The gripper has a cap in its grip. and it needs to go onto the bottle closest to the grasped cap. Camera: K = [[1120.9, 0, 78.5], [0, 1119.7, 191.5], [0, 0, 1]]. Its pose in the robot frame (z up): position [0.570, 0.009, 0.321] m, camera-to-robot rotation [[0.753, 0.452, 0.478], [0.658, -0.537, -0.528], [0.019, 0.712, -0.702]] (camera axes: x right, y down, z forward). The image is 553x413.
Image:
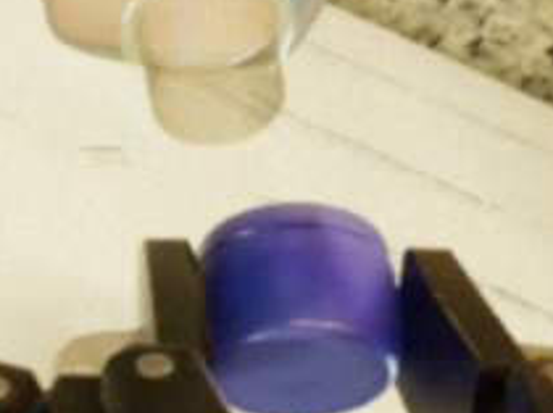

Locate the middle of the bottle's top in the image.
[217, 99]
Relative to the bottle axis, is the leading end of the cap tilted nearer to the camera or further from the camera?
Nearer
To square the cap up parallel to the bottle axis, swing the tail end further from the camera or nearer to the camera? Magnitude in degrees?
Nearer, 7°
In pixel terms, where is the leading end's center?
[289, 256]
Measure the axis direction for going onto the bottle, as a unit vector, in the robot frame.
[0.00, 0.00, -1.00]
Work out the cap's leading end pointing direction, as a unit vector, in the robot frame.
[-0.04, 0.14, -0.99]
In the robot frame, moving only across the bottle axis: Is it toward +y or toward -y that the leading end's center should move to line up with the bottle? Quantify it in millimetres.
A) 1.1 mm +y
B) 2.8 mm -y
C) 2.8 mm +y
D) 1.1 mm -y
D
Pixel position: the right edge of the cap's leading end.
[387, 247]
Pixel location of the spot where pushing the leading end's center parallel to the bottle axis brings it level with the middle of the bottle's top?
[262, 124]
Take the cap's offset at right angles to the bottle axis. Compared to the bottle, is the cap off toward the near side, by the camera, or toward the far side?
Toward the far side, 7.7 mm.
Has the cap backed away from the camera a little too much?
Yes
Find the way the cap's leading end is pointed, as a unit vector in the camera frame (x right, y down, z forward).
[0.04, -0.80, 0.60]
